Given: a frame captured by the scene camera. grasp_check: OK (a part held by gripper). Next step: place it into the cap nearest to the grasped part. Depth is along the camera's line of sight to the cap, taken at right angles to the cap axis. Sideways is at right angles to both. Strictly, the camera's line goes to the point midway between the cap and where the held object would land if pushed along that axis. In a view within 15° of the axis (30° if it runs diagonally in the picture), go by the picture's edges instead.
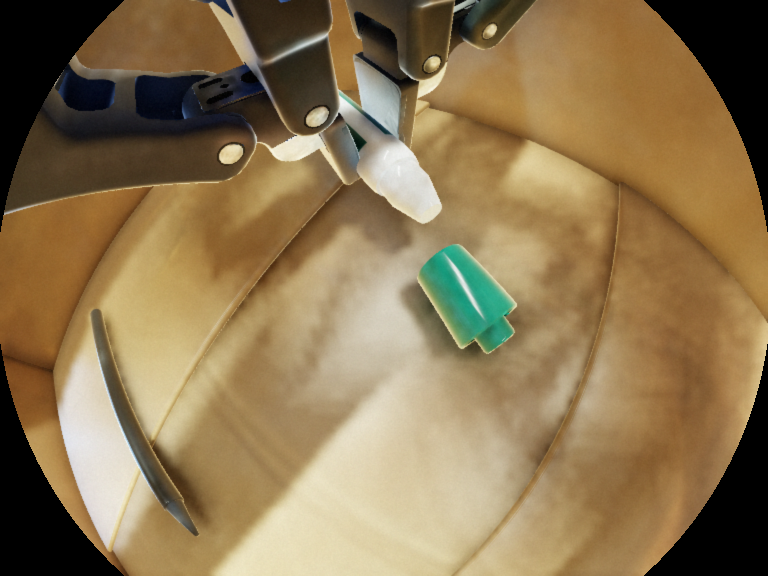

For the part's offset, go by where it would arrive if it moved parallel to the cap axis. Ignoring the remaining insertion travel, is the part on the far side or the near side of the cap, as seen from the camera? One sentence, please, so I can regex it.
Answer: It is on the near side.

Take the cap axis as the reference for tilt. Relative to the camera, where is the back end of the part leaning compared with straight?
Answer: Toward the camera

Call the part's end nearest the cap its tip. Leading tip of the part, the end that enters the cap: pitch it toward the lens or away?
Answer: Toward the lens

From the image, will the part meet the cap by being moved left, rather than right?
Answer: Yes
